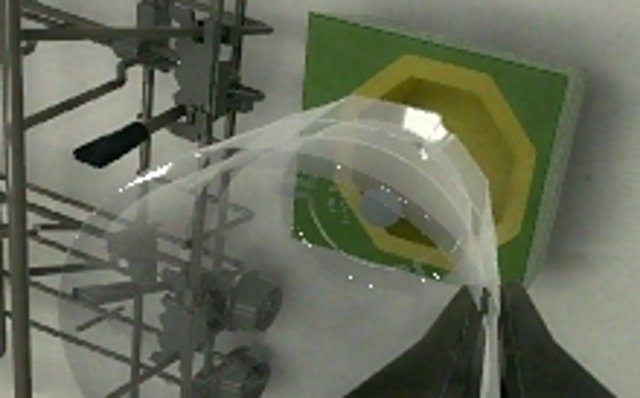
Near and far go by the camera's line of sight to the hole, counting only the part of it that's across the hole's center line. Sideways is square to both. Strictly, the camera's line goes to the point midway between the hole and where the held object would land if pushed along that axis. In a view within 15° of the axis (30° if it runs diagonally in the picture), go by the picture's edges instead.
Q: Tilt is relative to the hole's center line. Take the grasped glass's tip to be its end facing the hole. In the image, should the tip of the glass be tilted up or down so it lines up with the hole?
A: down
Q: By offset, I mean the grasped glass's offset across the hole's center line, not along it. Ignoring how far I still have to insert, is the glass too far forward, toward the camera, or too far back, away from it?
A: It's too far forward.
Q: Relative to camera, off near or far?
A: Near
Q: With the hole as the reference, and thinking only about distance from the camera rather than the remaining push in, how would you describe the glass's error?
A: Closer to the camera than the target
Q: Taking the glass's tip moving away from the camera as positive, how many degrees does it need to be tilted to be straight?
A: -9°
